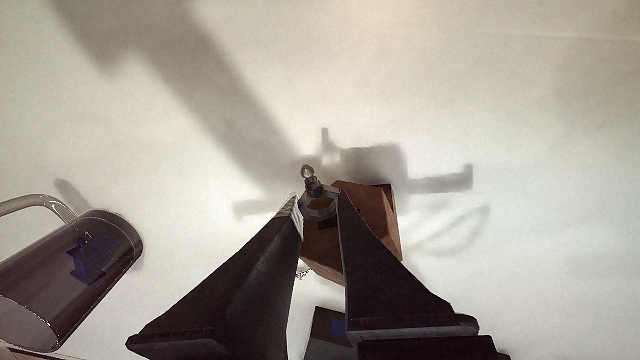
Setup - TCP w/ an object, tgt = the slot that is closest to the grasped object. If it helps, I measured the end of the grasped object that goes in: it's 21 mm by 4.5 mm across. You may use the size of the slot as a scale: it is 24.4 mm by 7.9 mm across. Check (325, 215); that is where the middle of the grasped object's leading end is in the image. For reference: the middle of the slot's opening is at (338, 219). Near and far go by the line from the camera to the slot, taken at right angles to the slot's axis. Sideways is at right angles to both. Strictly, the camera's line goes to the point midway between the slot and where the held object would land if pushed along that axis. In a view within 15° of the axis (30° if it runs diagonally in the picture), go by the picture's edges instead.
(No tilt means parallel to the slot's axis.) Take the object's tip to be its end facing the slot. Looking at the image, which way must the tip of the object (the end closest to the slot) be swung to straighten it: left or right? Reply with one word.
right
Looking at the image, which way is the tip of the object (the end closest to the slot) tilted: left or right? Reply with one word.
left
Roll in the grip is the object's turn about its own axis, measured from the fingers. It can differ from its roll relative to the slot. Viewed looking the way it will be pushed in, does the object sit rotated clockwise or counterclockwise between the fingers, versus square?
counterclockwise
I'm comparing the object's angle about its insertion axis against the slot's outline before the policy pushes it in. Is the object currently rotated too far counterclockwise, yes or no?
Yes.
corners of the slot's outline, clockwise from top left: (317, 218), (359, 208), (361, 220), (317, 230)
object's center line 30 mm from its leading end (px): (309, 176)
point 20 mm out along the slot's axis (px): (323, 198)
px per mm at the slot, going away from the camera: 1.5
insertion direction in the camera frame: [0.41, 0.62, 0.67]
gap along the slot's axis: 7 mm
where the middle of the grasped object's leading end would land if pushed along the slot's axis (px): (331, 223)
